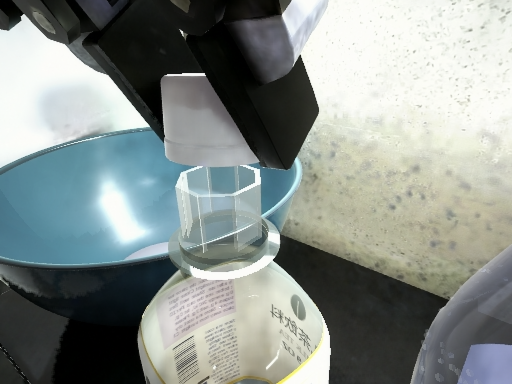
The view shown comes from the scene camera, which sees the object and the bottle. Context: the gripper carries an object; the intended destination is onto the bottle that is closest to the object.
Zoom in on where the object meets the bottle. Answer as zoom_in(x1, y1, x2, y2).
zoom_in(150, 80, 340, 270)
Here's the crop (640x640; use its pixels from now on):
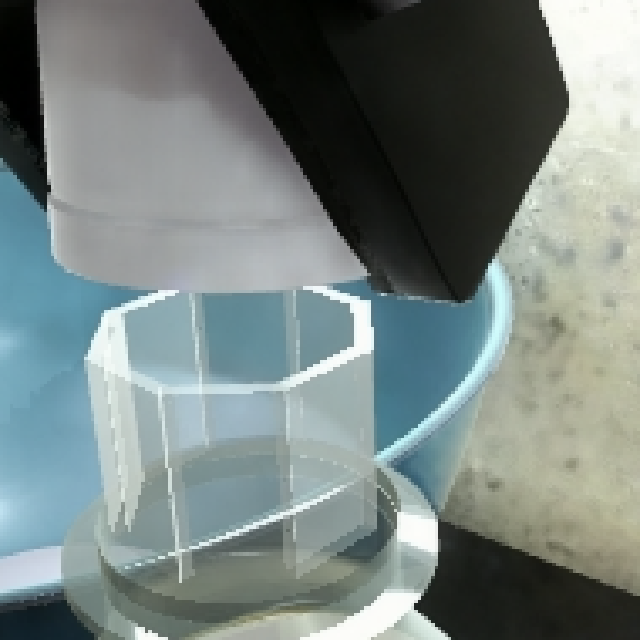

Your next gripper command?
Swing the object's tail end 6 deg toward the camera, pivoting on its bottom. Move the object 1 mm left and 2 mm toward the camera. Then guide it straight on.

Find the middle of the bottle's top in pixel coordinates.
(233, 329)

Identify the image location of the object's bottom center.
(241, 245)

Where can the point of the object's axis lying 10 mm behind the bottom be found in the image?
(236, 117)

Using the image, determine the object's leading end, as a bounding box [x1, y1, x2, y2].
[52, 207, 425, 295]

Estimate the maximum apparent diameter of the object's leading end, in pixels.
373 px

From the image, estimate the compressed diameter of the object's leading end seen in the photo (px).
87 px

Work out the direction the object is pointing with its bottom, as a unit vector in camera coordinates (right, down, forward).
[0.01, 0.94, 0.34]

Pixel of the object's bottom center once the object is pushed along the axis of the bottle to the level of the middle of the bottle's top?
(247, 320)

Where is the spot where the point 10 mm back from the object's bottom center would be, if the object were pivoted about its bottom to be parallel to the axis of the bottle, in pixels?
(232, 119)

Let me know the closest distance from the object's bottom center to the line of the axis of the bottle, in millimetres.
2 mm
